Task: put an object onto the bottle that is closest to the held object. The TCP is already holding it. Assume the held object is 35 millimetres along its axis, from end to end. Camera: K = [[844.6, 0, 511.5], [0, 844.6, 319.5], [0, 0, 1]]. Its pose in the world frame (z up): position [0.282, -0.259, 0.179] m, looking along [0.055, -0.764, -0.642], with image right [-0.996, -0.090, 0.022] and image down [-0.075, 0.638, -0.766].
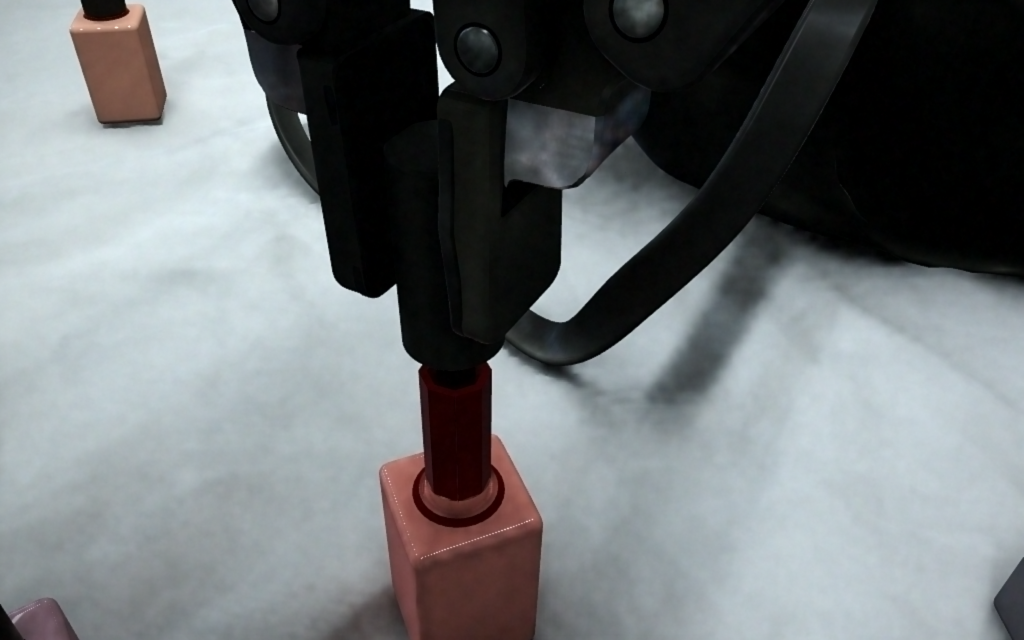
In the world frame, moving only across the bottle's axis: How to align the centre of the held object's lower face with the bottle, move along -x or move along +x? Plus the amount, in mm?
0.4 mm +x
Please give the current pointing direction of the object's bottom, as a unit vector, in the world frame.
[-0.02, 0.01, -1.00]
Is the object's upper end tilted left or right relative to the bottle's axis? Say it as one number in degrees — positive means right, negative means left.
-1
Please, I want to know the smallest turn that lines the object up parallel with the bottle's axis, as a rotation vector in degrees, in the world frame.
[-1, -1, 0]
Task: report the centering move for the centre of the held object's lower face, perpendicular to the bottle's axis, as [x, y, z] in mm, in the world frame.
[0.4, -2.8, 0.0]
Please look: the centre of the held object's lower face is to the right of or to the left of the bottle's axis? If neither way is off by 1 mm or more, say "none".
none
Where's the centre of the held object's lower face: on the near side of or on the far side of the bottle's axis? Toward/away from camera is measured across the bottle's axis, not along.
near side
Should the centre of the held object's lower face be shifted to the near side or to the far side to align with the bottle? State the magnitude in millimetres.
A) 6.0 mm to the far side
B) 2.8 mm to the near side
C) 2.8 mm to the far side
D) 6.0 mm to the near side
C
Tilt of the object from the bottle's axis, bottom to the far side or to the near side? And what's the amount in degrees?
1 degree to the near side
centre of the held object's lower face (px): [453, 336]
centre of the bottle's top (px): [455, 370]
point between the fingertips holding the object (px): [447, 283]
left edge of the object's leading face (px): [402, 339]
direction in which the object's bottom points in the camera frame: [0.00, 0.78, 0.63]
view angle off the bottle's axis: 47 degrees
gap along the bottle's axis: 10.2 mm
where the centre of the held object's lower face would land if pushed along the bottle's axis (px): [455, 381]
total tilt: 1 degree
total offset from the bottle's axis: 2.8 mm
